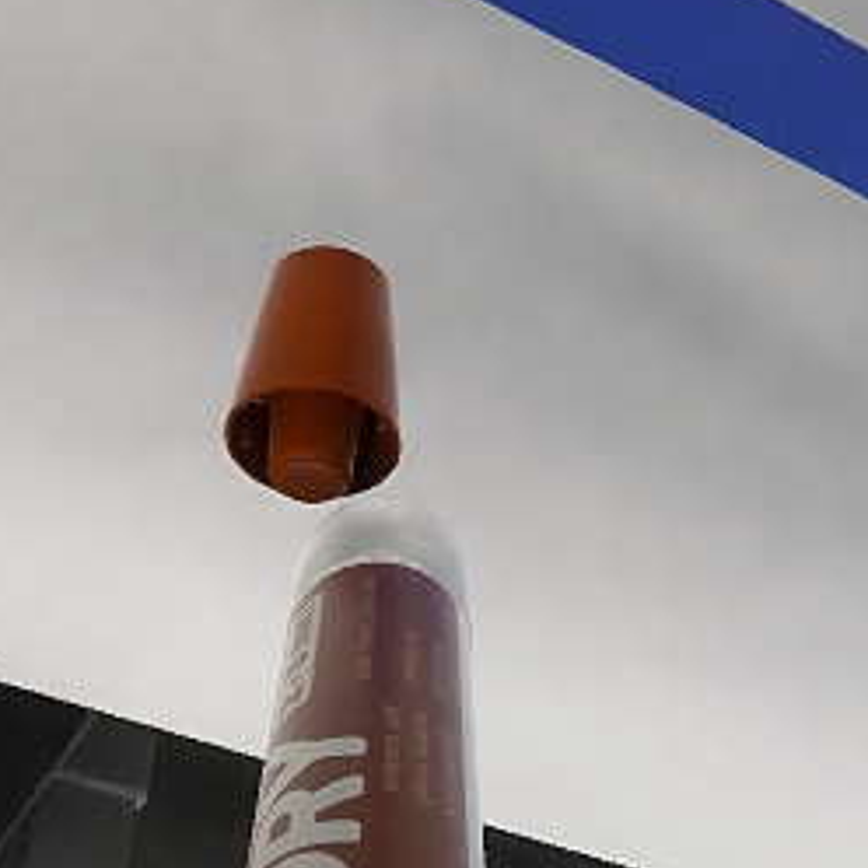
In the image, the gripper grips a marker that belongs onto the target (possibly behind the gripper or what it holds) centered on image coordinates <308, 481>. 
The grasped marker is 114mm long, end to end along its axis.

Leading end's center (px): [382, 576]
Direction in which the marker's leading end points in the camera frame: [-0.03, -0.43, 0.90]
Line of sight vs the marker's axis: 23 degrees
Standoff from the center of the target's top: 10.4 mm
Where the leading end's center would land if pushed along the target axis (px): [388, 498]
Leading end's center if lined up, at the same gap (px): [300, 559]
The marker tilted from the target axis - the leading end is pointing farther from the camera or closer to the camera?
Farther
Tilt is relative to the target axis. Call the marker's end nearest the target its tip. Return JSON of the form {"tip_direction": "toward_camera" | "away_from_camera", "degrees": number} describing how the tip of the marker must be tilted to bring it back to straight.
{"tip_direction": "toward_camera", "degrees": 31}
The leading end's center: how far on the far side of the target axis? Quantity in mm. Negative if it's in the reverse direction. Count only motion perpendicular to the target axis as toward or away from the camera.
1.4
